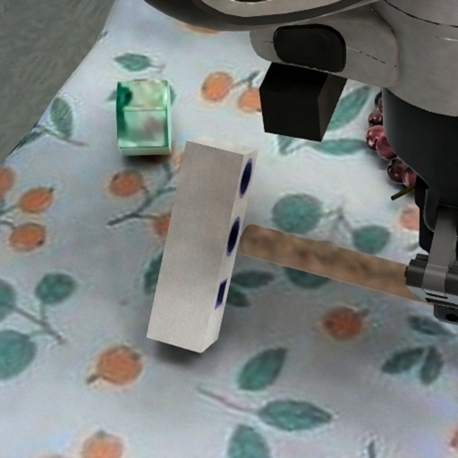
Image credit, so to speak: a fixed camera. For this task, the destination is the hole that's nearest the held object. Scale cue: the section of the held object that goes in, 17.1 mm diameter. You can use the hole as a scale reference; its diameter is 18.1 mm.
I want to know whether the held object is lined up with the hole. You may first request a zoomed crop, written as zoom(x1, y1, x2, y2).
zoom(160, 120, 350, 310)
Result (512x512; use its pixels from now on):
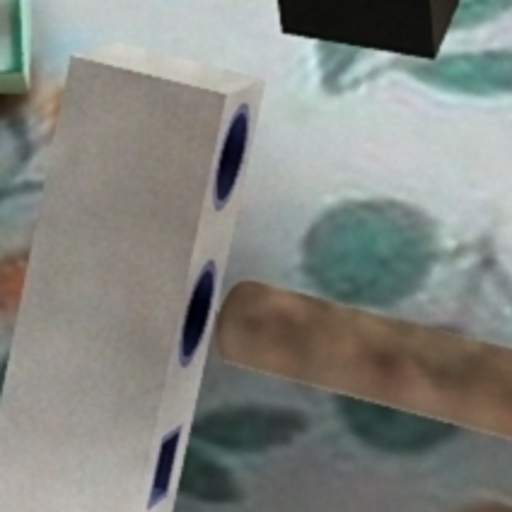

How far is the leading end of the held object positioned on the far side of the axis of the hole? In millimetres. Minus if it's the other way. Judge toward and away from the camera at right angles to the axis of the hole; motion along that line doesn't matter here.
-2.3

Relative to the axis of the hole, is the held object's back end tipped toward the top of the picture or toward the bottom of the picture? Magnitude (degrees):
0 degrees

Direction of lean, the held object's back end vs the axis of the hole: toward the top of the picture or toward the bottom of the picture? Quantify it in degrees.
0 degrees
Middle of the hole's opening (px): x=197, y=313
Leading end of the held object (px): x=219, y=316
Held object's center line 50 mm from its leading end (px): x=462, y=380
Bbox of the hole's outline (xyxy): [182, 269, 212, 357]
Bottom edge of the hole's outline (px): x=186, y=357
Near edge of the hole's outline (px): x=188, y=311
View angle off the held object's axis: 78 degrees
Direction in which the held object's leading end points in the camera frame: [-0.94, -0.25, 0.22]
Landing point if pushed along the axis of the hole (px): x=196, y=310
